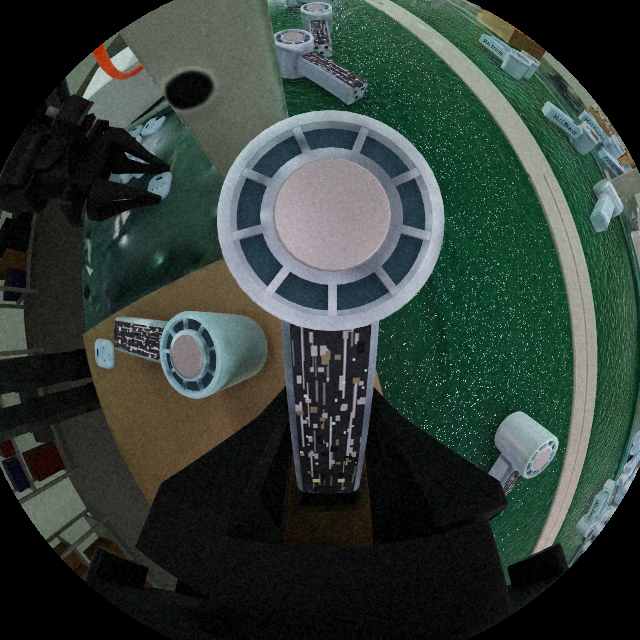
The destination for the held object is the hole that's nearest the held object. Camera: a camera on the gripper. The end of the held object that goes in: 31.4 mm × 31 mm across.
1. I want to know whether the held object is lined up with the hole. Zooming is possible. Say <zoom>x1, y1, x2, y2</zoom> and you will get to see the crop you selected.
<zoom>170, 230, 470, 530</zoom>
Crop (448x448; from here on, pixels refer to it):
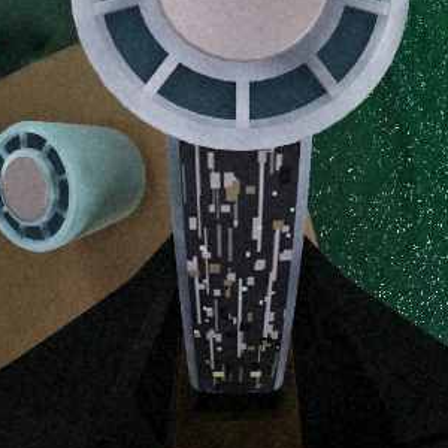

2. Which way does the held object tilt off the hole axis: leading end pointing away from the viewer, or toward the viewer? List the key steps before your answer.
Leading end at [236, 359]
50 mm back along its center line: [237, 249]
If it were straight, that would be at [236, 255]
The difference has a component of 5.7 px away from the viewer
At about 2.24 px/mm, that's 5.7 / 2.24 = 2.5 mm
Its back end leans asin(2.5 / 50) = 3° that way, so its leading end points toward the viewer
So: Toward

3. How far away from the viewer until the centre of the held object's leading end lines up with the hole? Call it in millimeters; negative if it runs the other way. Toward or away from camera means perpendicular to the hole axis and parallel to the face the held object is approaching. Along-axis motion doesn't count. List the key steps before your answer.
Leading end at [236, 359], hole at [236, 374]
Gap along the axis ≈ 10.7 mm
Pushed straight in, it lands at [236, 374]
Its miss has a component of 0.1 px toward the viewer
Scale that way ≈ 2.1 px/mm
Offset = 0.1 / 2.1 = 0.0 mm
So: 0.0

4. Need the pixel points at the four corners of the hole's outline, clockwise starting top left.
[194, 340], [277, 339], [286, 409], [188, 411]

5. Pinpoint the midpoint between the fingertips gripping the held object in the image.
[237, 243]

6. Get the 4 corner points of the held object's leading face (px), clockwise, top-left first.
[195, 328], [276, 327], [284, 392], [188, 392]

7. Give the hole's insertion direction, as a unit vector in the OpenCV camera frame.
[0.02, 0.94, 0.34]

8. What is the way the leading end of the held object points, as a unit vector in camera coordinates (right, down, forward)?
[0.01, 0.96, 0.29]
